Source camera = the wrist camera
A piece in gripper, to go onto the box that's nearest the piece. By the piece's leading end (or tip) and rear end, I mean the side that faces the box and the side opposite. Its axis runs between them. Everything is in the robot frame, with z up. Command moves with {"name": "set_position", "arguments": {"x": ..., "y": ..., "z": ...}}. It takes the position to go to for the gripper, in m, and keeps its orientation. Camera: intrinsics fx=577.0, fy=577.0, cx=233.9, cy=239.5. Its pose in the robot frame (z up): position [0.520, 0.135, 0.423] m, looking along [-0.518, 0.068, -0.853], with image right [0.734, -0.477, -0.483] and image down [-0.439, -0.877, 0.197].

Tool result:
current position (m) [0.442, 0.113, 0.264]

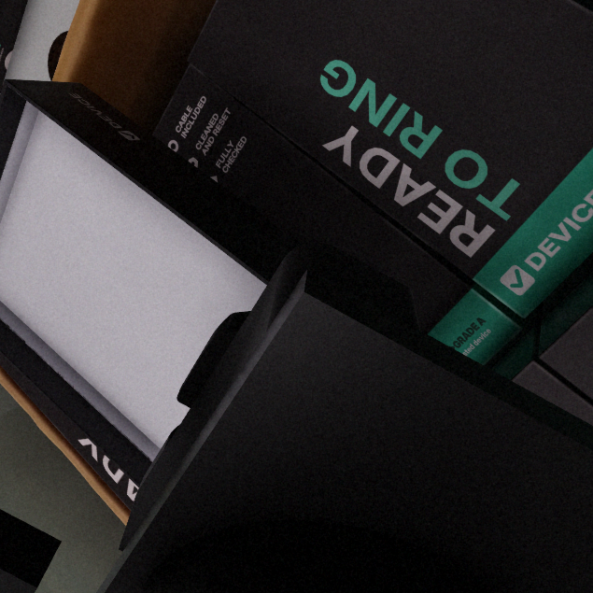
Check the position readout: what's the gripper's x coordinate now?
0.442
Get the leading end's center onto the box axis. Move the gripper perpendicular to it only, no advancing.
{"name": "set_position", "arguments": {"x": 0.443, "y": 0.118, "z": 0.264}}
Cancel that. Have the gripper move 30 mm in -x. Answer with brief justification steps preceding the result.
Now at [0.442, 0.113, 0.264]
Move by [-0.030, 0.000, 0.000]
x: 0.442 - 0.030 = 0.412
y: 0.113 + 0.000 = 0.113
z: 0.264 + 0.000 = 0.264
Answer: {"name": "set_position", "arguments": {"x": 0.412, "y": 0.113, "z": 0.264}}
